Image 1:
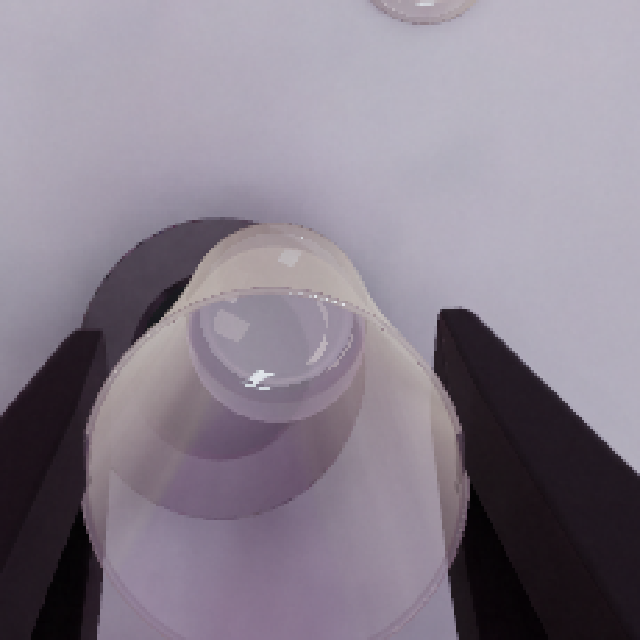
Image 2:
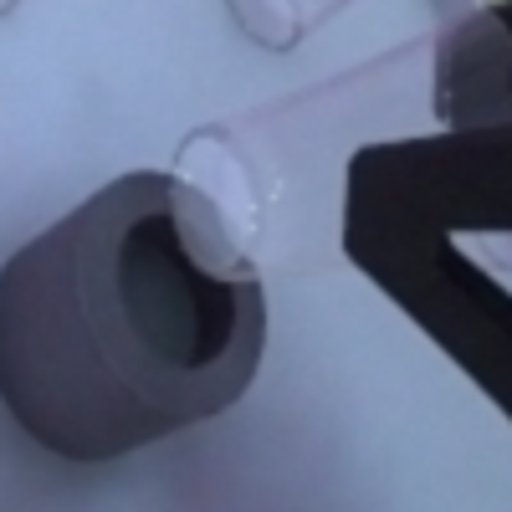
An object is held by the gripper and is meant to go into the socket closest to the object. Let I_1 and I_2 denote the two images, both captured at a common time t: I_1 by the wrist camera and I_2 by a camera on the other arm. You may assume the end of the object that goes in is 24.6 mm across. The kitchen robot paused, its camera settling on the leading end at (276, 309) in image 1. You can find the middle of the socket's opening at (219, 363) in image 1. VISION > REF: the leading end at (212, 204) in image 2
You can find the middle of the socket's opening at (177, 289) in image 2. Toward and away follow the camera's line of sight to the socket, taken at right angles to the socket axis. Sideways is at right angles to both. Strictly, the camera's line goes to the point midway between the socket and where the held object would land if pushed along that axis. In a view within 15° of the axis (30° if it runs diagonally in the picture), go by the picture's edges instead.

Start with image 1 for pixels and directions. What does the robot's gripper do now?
Swing the object's tail end 16° toward the top of the picture, pivoting on its leading end. Move the object 0.0082 m left and 0.0071 m toward the bottom of the picture. Then guide it straight in.
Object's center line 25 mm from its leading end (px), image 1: (274, 369)
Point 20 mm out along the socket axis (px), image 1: (208, 367)
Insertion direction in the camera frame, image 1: [0.05, 0.25, 0.97]
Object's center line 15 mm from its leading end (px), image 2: (284, 188)
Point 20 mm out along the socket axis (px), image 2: (256, 241)
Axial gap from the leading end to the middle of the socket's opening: 0.0092 m
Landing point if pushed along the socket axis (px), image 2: (179, 227)
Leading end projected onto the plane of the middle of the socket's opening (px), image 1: (277, 311)
